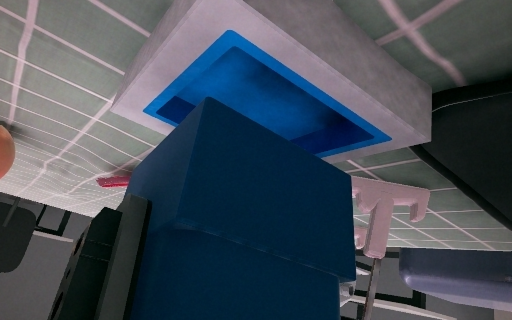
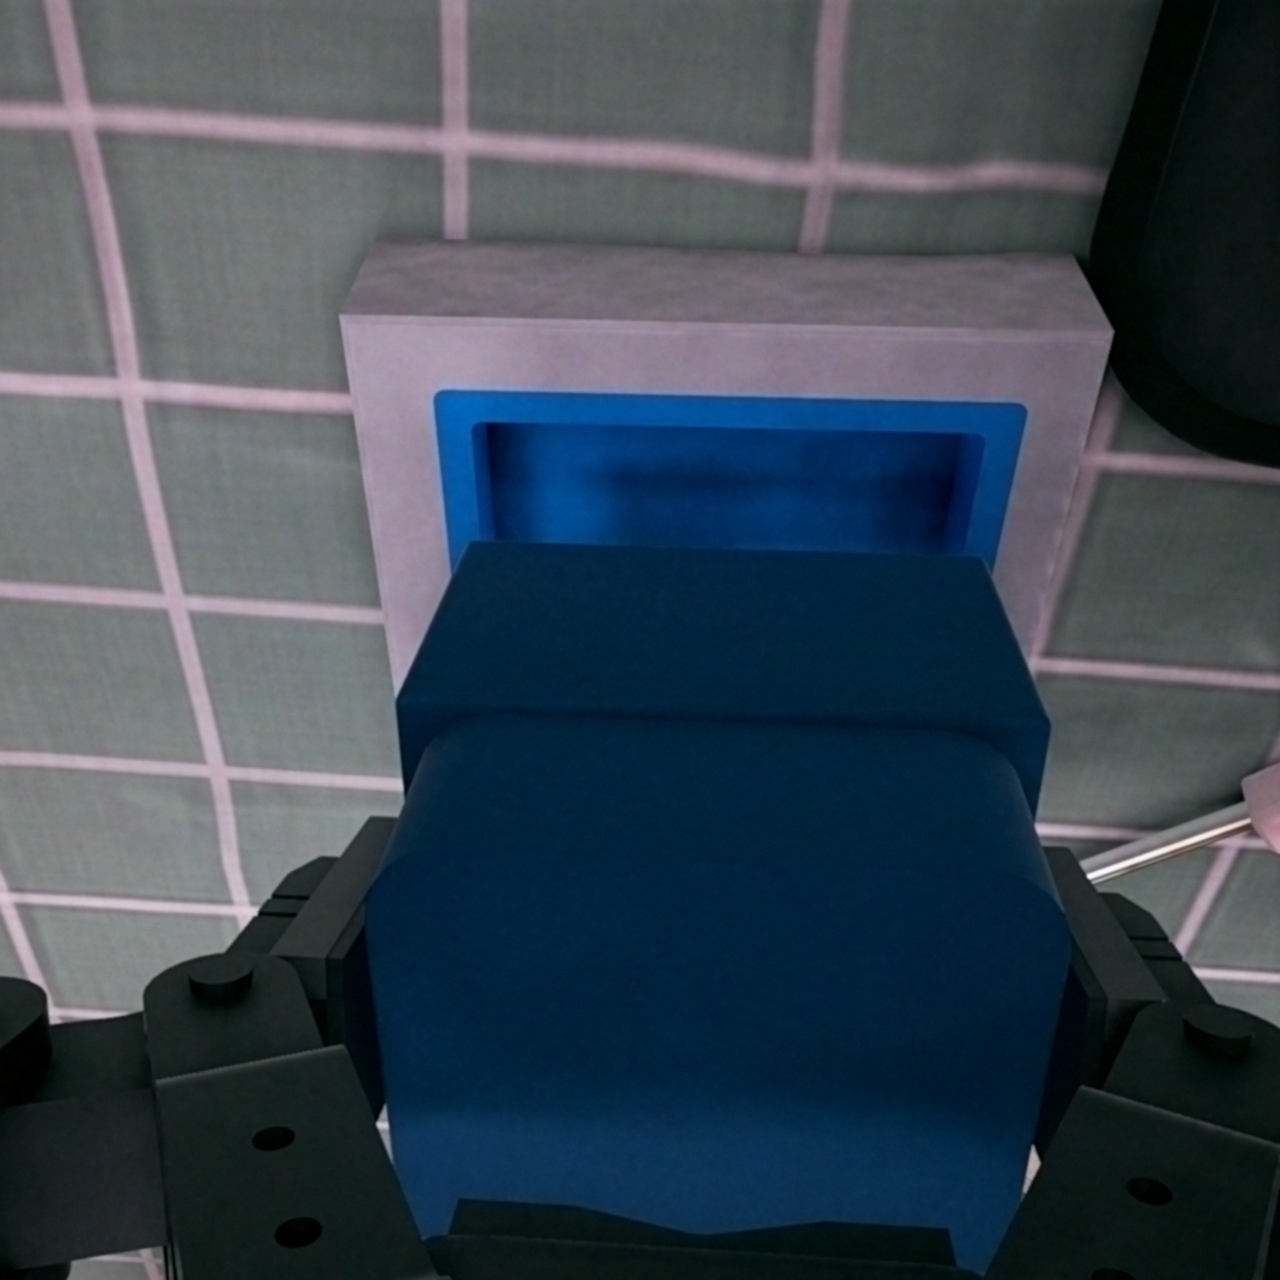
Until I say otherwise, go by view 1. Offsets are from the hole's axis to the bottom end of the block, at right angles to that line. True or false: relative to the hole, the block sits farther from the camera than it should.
True
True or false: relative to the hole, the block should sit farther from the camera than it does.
False
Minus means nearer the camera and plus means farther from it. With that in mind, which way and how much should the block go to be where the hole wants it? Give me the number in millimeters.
-6 mm
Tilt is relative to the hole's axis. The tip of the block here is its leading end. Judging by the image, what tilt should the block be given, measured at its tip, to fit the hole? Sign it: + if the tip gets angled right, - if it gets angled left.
4.1°
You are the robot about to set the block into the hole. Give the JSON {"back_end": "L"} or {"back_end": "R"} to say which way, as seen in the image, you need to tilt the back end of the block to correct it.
{"back_end": "L"}
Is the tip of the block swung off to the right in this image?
No.
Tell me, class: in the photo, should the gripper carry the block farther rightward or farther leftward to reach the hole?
It should carry it farther rightward.
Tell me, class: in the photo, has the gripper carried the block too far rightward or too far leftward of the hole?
It has carried it too far leftward.
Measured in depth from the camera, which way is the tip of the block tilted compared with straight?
Away from the camera
